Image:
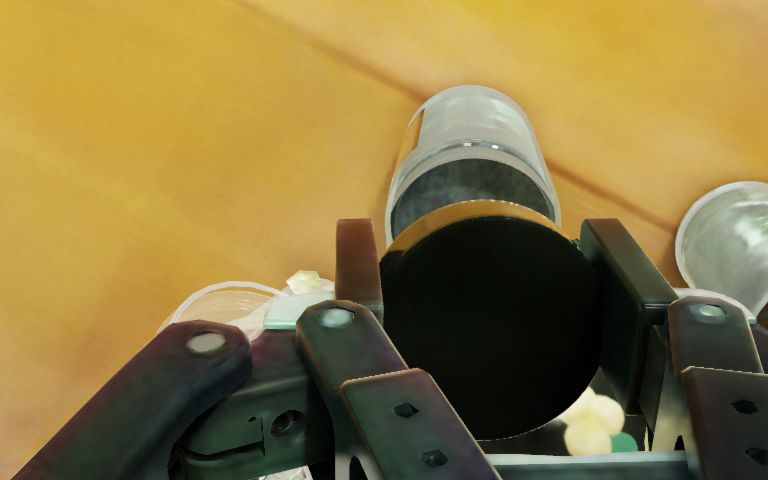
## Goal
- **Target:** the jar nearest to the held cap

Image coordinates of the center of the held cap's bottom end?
(479, 308)

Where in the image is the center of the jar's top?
(472, 231)

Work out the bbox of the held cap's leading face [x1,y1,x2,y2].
[367, 199, 590, 410]

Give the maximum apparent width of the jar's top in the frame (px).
157

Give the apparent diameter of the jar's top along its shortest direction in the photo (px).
146

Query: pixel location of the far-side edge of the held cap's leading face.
(484, 410)

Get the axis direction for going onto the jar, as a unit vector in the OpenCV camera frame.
[0.08, -0.33, 0.94]

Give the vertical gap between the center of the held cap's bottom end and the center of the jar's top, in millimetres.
34

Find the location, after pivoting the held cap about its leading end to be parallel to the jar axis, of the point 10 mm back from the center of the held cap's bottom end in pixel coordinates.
(480, 330)

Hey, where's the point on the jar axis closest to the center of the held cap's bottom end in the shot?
(474, 288)

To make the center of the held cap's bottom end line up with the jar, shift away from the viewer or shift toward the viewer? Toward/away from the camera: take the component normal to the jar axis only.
toward

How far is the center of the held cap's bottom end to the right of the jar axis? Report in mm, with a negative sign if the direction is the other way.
+1

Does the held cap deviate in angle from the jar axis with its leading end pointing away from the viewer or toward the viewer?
away

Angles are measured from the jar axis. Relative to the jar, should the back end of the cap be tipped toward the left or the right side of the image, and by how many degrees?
Toward the left side, 8 degrees

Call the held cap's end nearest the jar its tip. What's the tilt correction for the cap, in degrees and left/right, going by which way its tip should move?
8° right
